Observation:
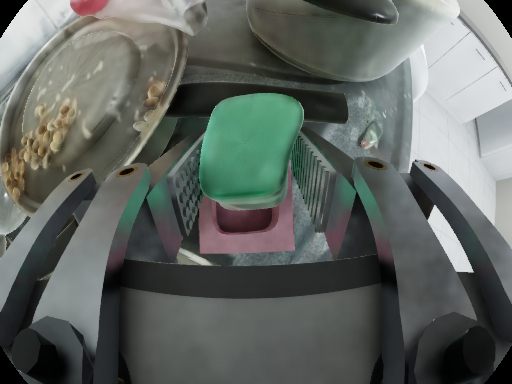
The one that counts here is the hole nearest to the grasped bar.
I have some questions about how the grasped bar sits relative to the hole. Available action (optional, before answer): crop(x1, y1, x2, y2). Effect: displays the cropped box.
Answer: crop(180, 100, 350, 270)
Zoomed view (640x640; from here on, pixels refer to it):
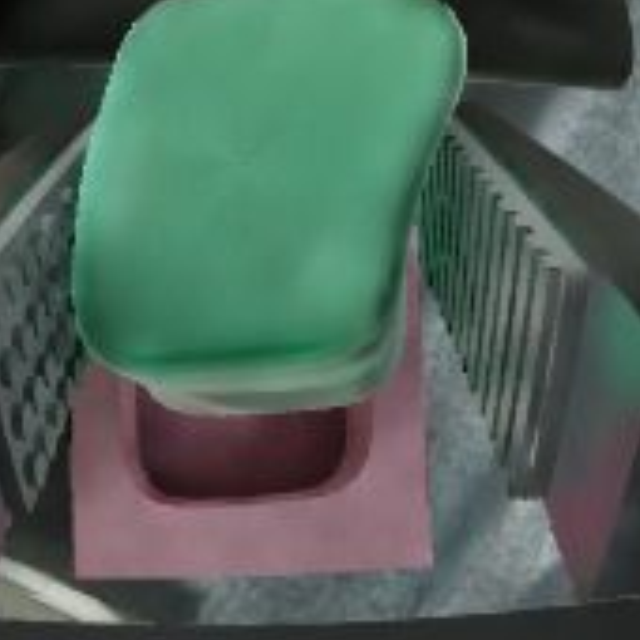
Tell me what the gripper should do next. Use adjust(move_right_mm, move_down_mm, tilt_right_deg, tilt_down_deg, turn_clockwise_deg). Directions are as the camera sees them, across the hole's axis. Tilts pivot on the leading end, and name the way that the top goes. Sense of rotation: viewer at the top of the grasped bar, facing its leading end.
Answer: adjust(-2.5, 12.5, 5, -2, 0)
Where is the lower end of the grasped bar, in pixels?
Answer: [271, 257]
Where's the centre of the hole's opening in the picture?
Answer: [248, 357]
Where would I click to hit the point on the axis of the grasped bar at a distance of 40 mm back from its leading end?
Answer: [266, 168]
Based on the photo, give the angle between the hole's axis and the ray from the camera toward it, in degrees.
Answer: 7.9°
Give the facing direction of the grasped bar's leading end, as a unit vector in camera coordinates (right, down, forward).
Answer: [-0.01, 0.11, 0.99]
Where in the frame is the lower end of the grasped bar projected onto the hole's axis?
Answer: [254, 339]
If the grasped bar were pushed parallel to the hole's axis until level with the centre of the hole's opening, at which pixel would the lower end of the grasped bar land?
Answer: [263, 286]
